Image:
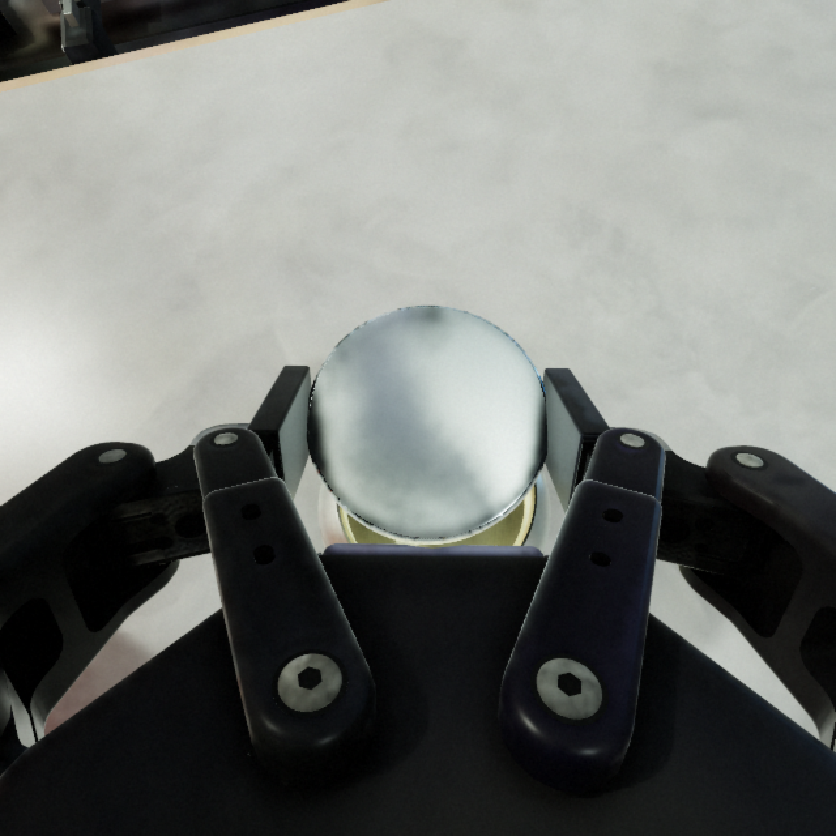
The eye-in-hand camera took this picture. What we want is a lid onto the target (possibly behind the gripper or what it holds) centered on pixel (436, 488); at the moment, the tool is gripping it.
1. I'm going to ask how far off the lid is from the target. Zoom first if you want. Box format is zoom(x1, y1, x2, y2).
zoom(240, 240, 670, 670)
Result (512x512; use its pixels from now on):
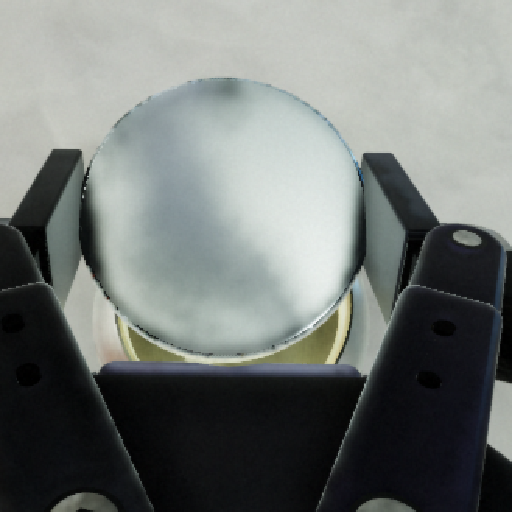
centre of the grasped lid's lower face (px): (223, 223)
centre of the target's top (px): (233, 295)
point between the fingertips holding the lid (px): (222, 179)
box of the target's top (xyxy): [113, 183, 353, 422]
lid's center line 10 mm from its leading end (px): (223, 212)
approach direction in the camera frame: [0.00, 0.33, 0.95]

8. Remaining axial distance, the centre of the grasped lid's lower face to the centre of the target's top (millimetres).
Hard to tell when looking along the axis: probably 4 to 21 mm. A side view would settle it.
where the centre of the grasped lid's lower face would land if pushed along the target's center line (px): (222, 237)

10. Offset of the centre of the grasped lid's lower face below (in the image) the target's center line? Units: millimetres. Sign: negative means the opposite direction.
-14.9

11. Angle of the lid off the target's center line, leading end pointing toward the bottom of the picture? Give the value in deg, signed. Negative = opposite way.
-4

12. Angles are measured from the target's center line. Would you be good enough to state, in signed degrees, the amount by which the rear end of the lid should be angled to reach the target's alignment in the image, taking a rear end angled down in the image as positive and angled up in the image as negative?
-4°

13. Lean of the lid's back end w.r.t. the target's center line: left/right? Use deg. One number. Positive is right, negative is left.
0
